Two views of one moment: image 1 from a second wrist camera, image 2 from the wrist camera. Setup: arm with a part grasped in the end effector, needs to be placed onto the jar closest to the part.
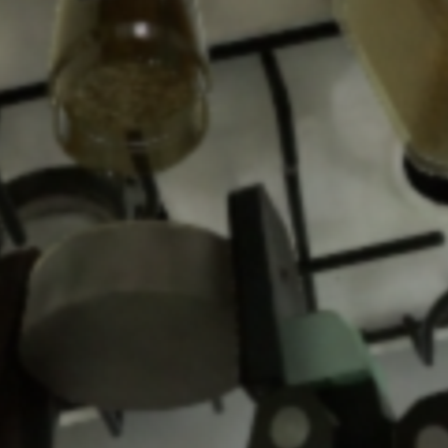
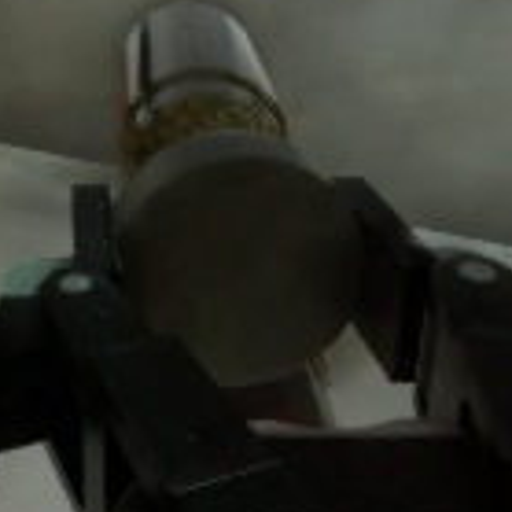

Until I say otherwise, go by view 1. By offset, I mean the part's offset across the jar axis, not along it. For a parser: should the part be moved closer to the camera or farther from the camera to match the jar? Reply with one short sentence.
It should be moved closer to the camera.
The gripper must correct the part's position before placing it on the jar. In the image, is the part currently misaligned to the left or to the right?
To the right
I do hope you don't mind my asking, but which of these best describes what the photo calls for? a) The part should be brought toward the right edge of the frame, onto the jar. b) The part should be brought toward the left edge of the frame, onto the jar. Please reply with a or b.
b
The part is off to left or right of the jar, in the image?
Right
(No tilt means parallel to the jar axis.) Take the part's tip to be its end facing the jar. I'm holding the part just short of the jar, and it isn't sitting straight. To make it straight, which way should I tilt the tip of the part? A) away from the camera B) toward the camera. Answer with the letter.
A
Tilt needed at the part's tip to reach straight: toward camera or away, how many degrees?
Away, 5°
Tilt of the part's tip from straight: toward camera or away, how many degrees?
Toward, 5°
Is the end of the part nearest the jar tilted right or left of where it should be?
right
